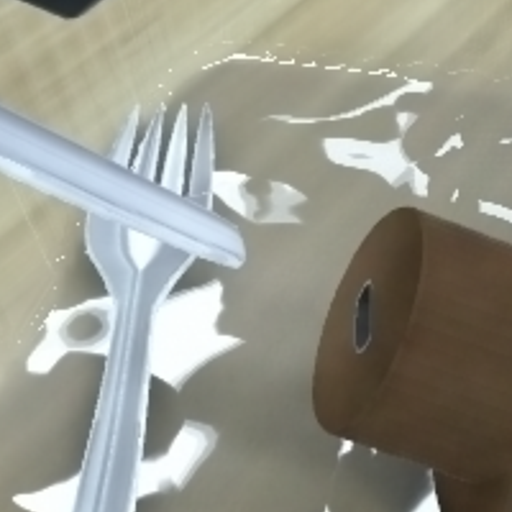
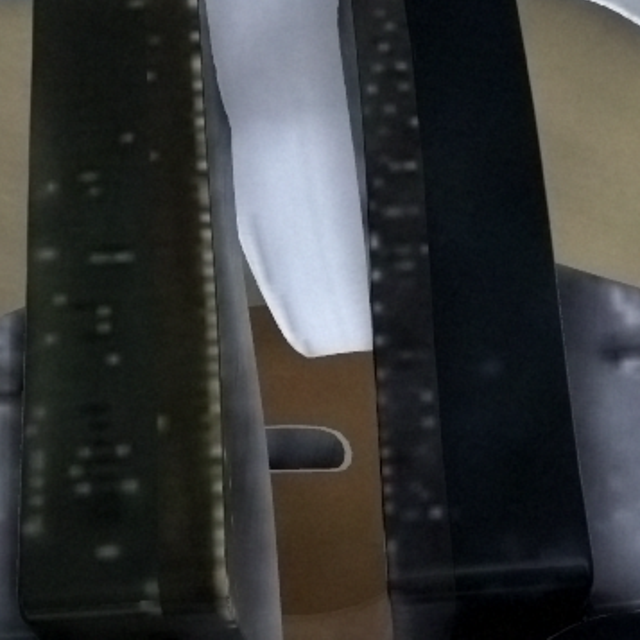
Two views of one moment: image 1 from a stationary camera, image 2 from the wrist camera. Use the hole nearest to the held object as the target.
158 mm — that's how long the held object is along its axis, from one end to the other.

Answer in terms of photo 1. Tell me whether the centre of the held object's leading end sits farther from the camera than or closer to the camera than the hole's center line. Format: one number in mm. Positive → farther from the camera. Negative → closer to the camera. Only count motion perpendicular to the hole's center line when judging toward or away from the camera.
+1.0

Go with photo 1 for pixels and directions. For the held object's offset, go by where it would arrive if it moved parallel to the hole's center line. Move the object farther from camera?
No

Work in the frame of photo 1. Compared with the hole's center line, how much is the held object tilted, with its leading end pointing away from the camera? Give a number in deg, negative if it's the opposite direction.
+21

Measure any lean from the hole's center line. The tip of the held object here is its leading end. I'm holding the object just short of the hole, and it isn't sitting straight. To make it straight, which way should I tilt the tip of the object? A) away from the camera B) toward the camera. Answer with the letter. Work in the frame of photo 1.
B

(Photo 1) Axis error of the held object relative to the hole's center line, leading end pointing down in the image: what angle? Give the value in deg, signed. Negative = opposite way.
+3
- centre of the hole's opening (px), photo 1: (363, 317)
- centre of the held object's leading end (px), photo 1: (242, 250)
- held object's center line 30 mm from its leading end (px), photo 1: (61, 171)
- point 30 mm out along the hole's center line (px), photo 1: (167, 247)
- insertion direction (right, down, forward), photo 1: [0.94, 0.33, 0.08]
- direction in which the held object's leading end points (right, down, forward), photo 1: [0.84, 0.34, 0.43]
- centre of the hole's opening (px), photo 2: (284, 448)
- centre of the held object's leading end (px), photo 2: (344, 345)
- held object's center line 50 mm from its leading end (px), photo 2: (279, 87)
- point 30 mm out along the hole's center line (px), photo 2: (323, 256)
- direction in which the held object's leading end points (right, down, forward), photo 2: [0.10, 0.43, 0.90]
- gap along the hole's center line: 19.6 mm
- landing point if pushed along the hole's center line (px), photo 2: (316, 463)
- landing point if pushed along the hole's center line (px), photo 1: (368, 296)

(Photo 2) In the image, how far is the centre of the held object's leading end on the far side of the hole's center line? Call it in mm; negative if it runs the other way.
-0.8

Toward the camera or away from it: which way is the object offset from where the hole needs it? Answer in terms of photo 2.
Toward
